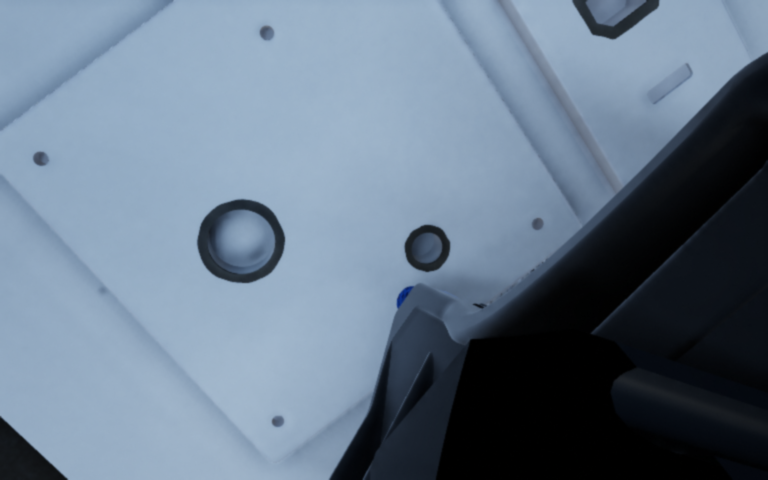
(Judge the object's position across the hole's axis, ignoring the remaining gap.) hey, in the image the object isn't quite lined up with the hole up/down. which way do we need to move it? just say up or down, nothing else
up
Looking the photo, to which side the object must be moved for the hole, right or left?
Right
